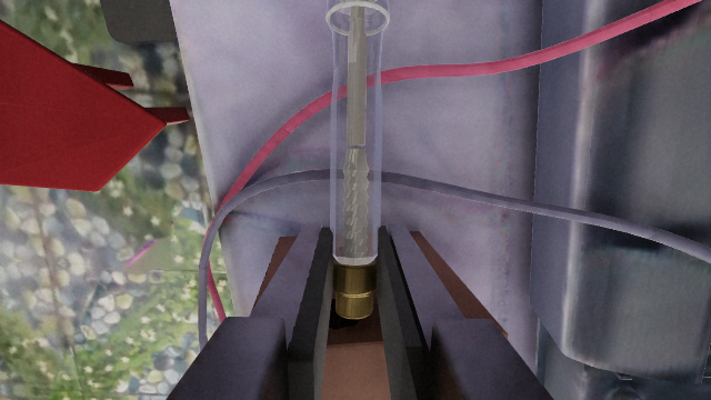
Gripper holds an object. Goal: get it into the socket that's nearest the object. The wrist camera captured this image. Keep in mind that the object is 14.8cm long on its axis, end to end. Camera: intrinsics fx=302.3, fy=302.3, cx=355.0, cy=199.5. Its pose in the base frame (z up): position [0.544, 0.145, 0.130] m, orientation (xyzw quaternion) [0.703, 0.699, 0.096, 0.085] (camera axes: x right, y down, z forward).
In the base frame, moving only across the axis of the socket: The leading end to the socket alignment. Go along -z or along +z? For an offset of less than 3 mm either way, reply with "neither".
-z

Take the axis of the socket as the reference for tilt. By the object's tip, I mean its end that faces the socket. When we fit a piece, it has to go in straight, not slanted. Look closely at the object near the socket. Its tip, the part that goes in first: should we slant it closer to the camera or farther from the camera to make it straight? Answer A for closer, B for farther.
B

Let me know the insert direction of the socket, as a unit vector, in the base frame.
[1.00, 0.00, 0.00]
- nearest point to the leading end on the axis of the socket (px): (338, 302)
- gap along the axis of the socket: 2.8 mm

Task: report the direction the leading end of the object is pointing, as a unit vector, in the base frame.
[0.98, -0.02, 0.18]

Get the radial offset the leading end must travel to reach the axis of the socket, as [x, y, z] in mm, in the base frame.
[0.0, -4.0, -4.7]

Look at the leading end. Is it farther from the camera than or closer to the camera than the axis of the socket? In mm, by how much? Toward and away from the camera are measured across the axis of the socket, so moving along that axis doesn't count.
4.8 mm closer

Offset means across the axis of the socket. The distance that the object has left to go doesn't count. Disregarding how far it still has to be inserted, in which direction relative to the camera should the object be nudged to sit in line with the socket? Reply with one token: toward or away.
away
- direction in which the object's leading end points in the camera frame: [-0.01, 1.00, 0.07]
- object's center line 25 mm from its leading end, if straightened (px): (353, 217)
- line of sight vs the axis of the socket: 55.0°
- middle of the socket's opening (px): (338, 312)
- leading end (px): (354, 313)

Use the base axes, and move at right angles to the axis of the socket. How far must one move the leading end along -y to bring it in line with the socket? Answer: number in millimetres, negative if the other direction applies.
4.0
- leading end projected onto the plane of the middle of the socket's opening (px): (354, 323)

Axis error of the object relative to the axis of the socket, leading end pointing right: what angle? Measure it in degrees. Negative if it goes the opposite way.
-1.3
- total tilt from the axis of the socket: 10.5°
